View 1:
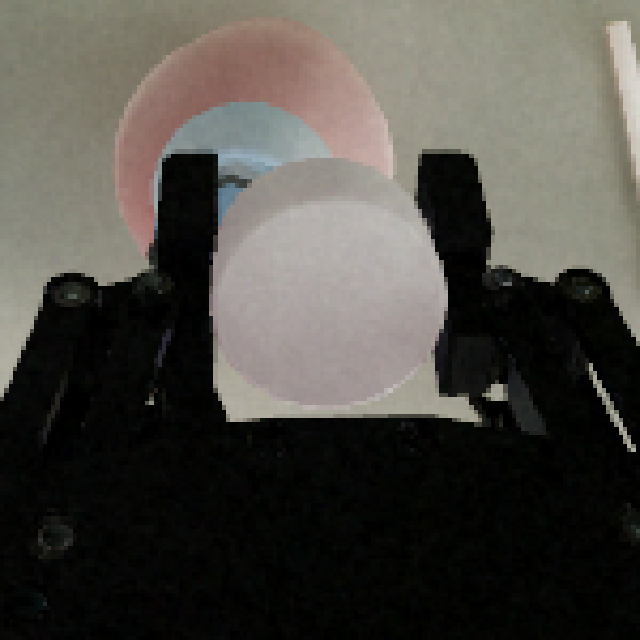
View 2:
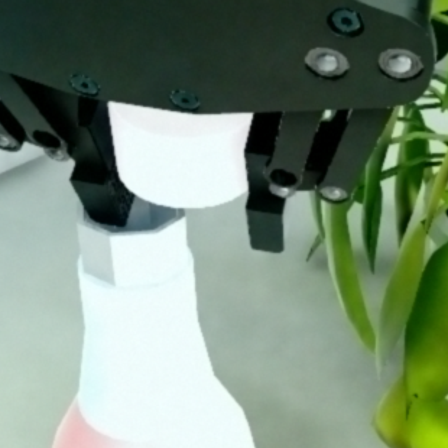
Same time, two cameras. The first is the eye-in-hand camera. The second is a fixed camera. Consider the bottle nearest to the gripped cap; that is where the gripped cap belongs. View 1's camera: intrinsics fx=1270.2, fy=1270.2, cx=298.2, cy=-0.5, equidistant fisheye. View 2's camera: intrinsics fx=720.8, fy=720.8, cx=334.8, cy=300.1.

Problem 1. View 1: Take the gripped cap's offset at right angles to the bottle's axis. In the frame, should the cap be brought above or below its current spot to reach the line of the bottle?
Below

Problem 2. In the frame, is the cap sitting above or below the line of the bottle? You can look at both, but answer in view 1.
Above

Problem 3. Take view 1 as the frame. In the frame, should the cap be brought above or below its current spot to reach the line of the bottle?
Below

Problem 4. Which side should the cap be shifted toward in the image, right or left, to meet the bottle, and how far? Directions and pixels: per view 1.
Left, 13.2 mm

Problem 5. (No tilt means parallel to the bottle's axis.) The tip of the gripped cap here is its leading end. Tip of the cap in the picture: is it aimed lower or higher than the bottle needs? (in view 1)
higher

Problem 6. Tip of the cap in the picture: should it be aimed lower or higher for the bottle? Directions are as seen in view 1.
lower

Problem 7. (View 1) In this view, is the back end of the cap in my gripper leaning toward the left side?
No

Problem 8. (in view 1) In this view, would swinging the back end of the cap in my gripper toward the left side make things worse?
No

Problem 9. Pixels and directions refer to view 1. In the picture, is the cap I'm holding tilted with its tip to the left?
Yes
